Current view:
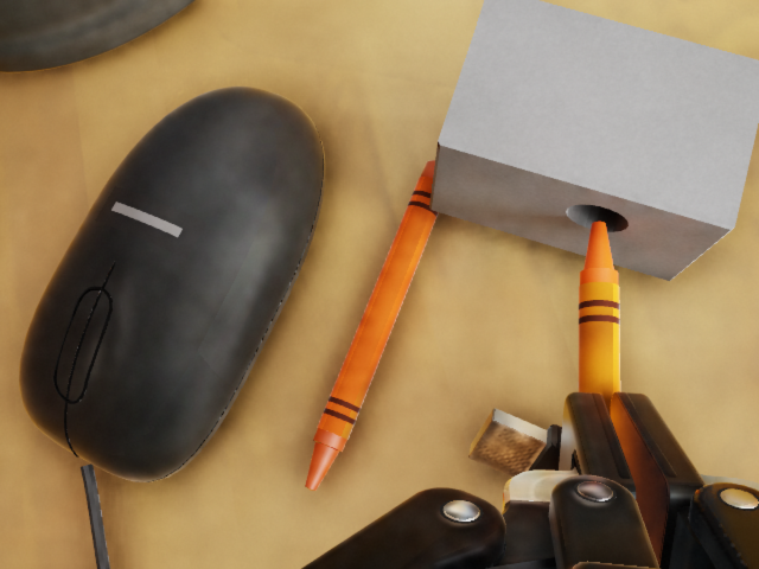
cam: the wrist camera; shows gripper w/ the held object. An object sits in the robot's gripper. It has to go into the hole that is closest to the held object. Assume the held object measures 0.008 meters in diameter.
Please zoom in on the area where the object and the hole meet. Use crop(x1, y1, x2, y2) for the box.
crop(500, 190, 670, 360)
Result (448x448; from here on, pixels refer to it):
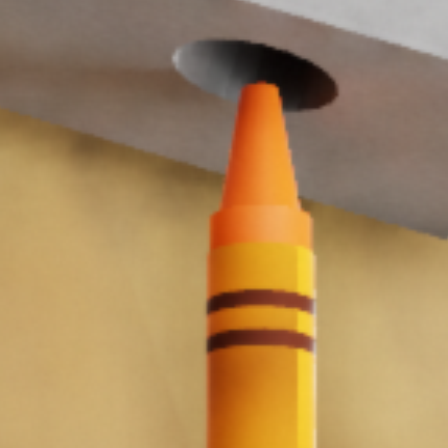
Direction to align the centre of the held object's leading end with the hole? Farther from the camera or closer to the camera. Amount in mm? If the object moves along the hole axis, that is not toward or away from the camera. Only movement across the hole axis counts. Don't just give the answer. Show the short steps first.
Leading end at (259, 84), hole at (254, 75)
Gap along the axis ≈ 0.0 mm
Pushed straight in, it lands at (259, 84)
Its miss has a component of 7.2 px farther from the camera
Scale that way ≈ 4.92 px/mm
Offset = 7.2 / 4.92 = 1.5 mm
=> 1.5 mm closer
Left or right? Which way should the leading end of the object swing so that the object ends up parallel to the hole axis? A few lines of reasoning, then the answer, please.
Leading end at (259, 84)
20 mm back along its center line: (260, 331)
If it were straight, that would be at (195, 320)
The difference has a component of 66.2 px right
At about 13.56 px/mm, that's 66.2 / 13.56 = 4.9 mm
Its tail end leans asin(4.9 / 20) = 14° that way, so its leading end points left
=> right
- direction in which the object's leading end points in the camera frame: [0.06, -0.96, 0.26]
